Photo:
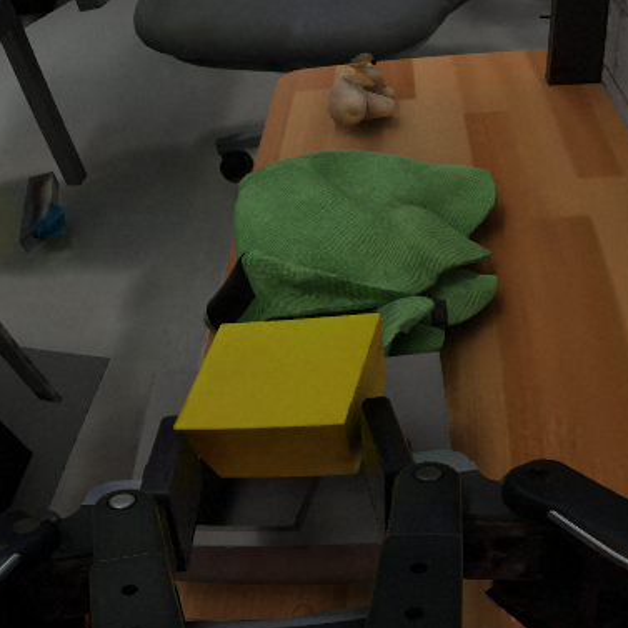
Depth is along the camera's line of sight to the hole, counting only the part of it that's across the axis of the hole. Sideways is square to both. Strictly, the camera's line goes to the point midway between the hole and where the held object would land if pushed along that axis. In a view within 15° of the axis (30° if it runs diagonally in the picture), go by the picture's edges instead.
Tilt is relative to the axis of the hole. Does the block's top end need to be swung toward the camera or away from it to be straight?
The top end needs to be swung away from the camera.

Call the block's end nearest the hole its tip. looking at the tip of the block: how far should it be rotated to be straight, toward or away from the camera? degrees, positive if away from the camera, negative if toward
-9°

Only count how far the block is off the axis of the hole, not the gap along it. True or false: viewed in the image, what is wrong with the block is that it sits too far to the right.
True

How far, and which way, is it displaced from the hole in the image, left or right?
22.3 mm right

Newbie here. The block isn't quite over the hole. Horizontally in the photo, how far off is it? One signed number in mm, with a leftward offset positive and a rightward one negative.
-22.3 mm
